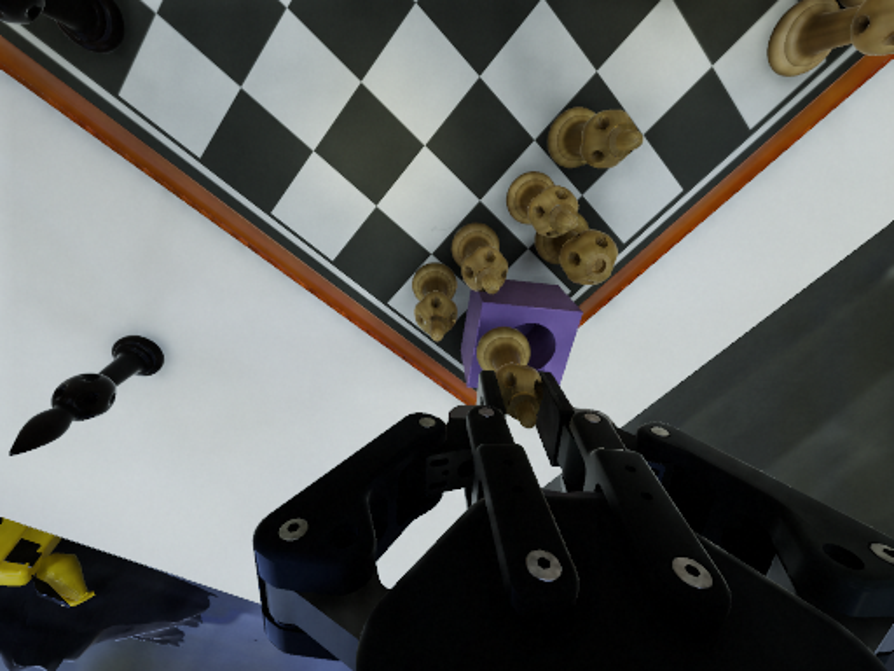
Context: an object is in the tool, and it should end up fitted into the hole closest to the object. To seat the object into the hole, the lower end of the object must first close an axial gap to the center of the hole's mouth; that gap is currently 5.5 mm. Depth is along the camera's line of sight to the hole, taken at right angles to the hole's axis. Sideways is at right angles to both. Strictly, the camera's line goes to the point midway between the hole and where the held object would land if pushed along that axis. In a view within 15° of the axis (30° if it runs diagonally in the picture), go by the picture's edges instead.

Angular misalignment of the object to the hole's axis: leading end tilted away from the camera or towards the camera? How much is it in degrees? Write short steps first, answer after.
If it were straight, the object would be seen about 31° from end-on
It's seen about 23° from end-on
Its rear end leans 31 - 23 = 8° towards the camera, so its leading end points away from the camera
Final answer: 8° away
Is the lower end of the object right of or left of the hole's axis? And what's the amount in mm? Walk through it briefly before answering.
Leading end at (502, 350), hole at (527, 348)
Gap along the axis ≈ 5.5 mm
Pushed straight in, it lands at (500, 345)
Its miss has a component of 23.8 px left
Scale that way ≈ 1.9 px/mm
Offset = 23.8 / 1.9 = 12.5 mm
Final answer: 12.5 mm left
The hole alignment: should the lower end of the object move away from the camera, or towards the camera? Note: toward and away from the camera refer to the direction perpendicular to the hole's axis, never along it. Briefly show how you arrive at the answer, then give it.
Leading end at (502, 350), hole at (527, 348)
Gap along the axis ≈ 5.5 mm
Pushed straight in, it lands at (500, 345)
Its miss has a component of 13.5 px towards the camera
Scale that way ≈ 1.61 px/mm
Offset = 13.5 / 1.61 = 8.4 mm
Final answer: away
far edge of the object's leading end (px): (511, 372)
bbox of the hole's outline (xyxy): [499, 323, 555, 372]
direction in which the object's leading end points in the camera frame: [0.00, -0.34, 0.94]
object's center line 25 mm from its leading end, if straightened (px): (512, 377)
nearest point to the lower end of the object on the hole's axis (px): (530, 353)
